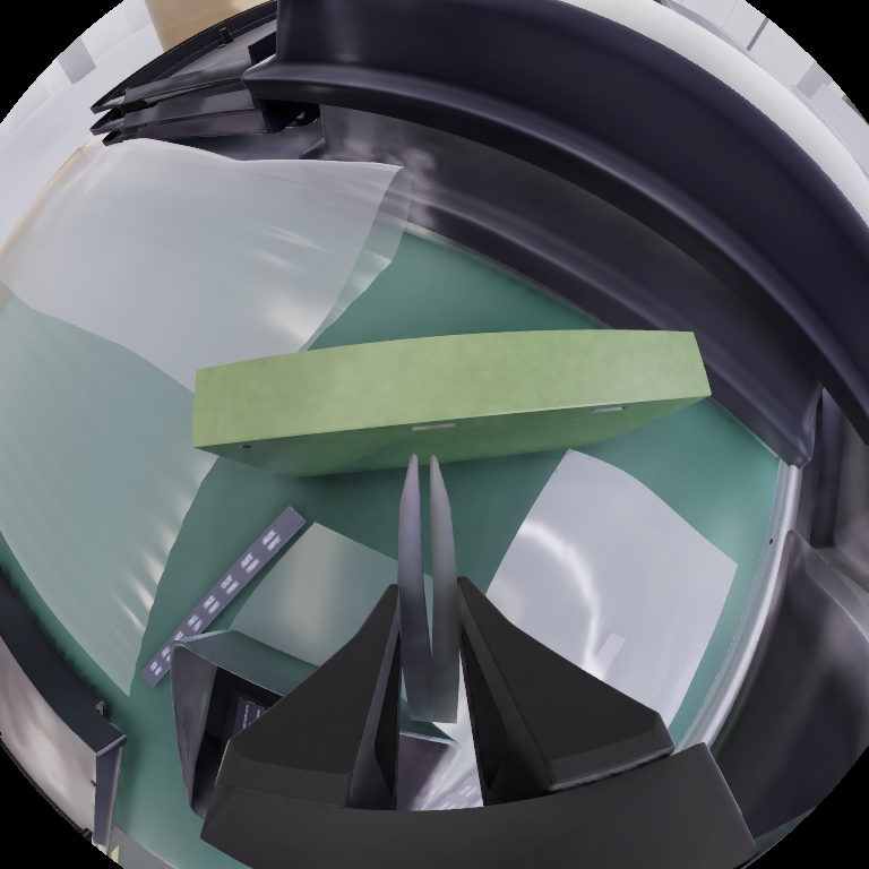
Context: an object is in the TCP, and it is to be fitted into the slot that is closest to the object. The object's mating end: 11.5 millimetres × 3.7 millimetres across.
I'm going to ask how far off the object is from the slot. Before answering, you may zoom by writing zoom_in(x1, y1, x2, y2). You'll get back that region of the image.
zoom_in(310, 400, 560, 650)
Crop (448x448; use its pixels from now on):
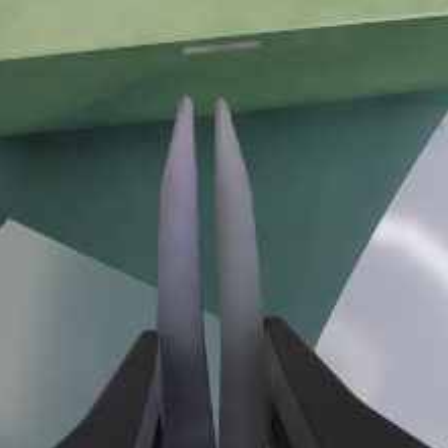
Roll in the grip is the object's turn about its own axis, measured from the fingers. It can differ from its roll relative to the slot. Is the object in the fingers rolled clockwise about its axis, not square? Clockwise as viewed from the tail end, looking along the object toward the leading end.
no
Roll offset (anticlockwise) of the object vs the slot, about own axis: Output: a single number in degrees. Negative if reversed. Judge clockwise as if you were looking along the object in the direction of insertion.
8
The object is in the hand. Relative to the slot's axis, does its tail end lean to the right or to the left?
left
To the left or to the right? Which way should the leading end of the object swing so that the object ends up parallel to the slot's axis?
left
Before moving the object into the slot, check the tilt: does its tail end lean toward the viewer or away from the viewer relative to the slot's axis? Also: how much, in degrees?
away, 16 deg
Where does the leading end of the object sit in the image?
[202, 94]
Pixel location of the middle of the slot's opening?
[222, 47]
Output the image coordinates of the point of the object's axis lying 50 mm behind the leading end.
[213, 379]
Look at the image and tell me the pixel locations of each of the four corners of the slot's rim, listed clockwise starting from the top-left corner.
[183, 48], [262, 40], [259, 46], [183, 54]
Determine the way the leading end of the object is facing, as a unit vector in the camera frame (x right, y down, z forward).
[-0.03, -1.00, -0.08]
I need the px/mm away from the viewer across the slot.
1.4
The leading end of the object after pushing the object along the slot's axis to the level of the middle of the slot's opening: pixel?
[197, 49]
